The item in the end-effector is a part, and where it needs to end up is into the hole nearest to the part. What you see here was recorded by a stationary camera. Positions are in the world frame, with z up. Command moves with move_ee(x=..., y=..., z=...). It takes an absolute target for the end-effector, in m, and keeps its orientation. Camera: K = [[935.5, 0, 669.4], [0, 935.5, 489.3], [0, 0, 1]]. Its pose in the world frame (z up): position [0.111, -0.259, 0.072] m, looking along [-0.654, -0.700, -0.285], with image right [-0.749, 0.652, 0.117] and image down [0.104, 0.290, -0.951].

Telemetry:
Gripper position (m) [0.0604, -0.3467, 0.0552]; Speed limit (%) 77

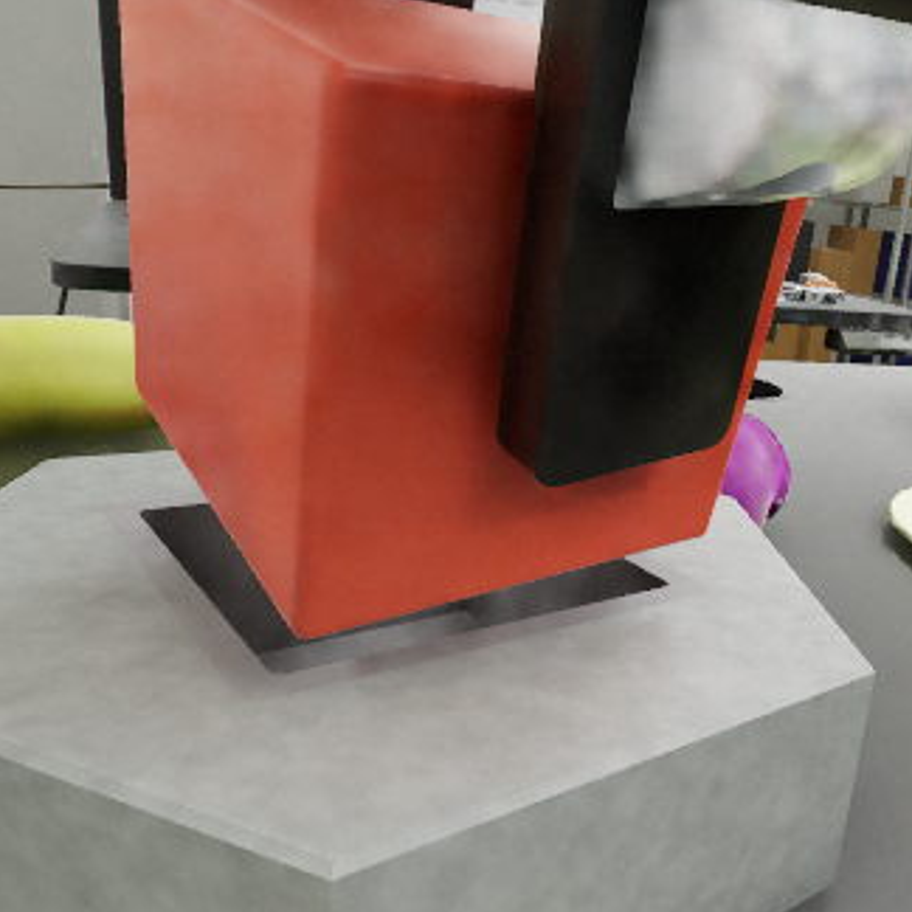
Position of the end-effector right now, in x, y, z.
[0.0604, -0.3467, 0.0552]
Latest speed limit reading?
77%
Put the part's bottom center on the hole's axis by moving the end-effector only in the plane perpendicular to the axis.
move_ee(x=0.0576, y=-0.3569, z=0.0552)
